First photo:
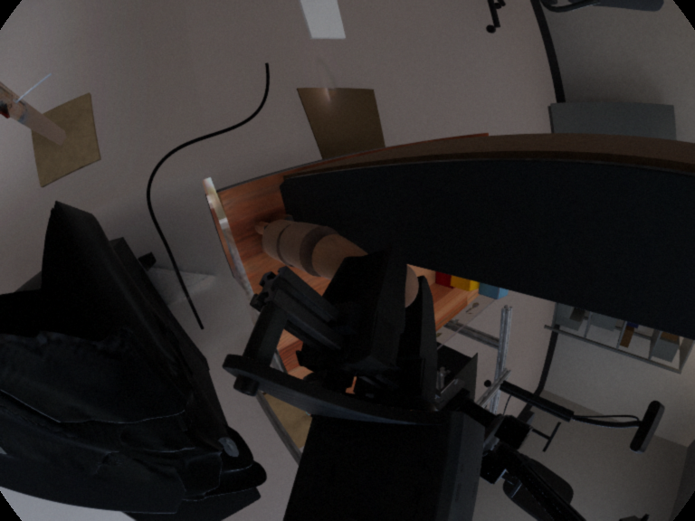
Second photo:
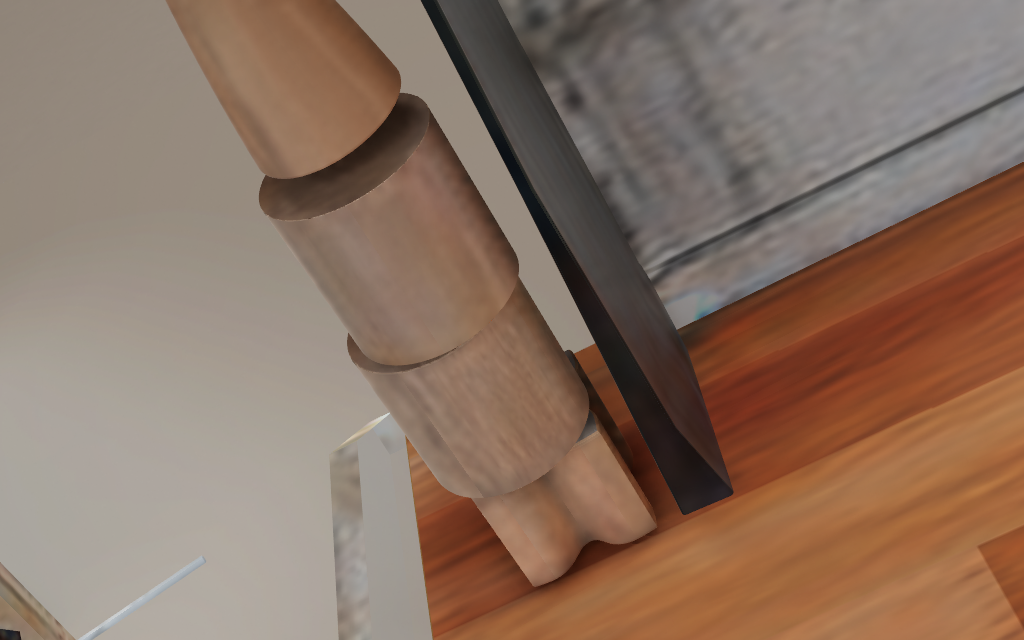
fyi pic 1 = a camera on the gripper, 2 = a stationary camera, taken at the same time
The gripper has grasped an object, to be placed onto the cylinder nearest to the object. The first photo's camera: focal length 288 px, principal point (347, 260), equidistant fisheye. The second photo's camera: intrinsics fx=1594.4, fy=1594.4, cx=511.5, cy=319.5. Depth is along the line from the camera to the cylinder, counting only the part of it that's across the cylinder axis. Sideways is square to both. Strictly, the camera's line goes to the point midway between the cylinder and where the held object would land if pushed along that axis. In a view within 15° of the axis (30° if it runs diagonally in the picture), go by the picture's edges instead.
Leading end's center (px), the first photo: (331, 256)
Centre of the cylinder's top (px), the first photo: (322, 251)
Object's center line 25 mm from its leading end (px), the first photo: (357, 268)
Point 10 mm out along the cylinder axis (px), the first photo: (331, 254)
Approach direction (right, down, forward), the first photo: [-0.56, -0.19, 0.81]
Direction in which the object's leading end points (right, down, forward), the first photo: [-0.53, -0.25, 0.81]
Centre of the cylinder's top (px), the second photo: (342, 154)
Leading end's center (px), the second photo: (329, 120)
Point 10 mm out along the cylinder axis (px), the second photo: (308, 101)
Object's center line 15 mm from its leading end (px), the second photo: (270, 40)
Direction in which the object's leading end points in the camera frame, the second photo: [0.47, 0.66, 0.59]
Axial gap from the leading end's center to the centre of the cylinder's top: 6.8 mm
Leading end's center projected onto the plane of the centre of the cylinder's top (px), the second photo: (352, 156)
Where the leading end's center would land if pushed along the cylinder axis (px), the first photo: (325, 254)
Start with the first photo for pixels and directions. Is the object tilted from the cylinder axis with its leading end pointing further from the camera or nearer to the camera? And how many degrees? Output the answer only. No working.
0.6° further
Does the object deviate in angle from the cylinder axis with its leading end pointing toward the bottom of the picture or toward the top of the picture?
Up
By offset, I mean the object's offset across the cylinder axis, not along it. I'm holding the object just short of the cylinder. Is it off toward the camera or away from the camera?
It's off away from the camera.
